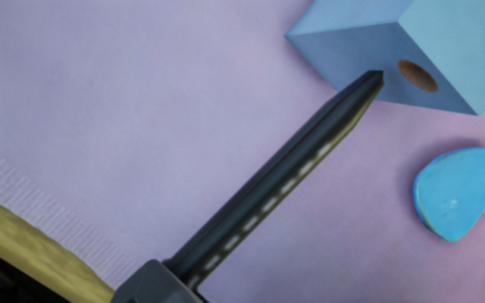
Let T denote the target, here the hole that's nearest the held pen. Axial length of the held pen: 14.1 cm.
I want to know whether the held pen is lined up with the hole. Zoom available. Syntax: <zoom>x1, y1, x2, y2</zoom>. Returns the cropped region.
<zoom>270, 0, 460, 190</zoom>
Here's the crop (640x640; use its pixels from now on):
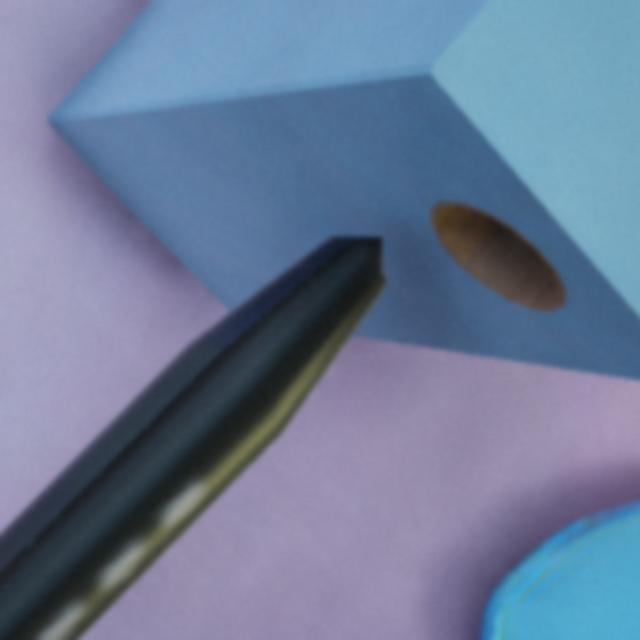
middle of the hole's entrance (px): [496, 256]
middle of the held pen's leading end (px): [382, 236]
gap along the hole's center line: 3.6 mm
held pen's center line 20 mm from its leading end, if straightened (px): [216, 423]
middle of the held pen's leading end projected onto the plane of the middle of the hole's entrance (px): [412, 203]
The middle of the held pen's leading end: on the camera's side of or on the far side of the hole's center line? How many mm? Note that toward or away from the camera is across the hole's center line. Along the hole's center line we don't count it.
2.5 mm to the far side
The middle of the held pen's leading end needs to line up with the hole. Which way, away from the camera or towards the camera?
towards
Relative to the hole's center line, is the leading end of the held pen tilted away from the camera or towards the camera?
towards
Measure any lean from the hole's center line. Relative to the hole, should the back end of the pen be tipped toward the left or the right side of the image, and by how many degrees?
Toward the right side, 3 degrees
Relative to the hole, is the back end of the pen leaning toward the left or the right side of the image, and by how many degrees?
Toward the left side, 3 degrees
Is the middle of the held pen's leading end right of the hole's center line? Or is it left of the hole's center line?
left
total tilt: 4°
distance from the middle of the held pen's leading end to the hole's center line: 8.1 mm
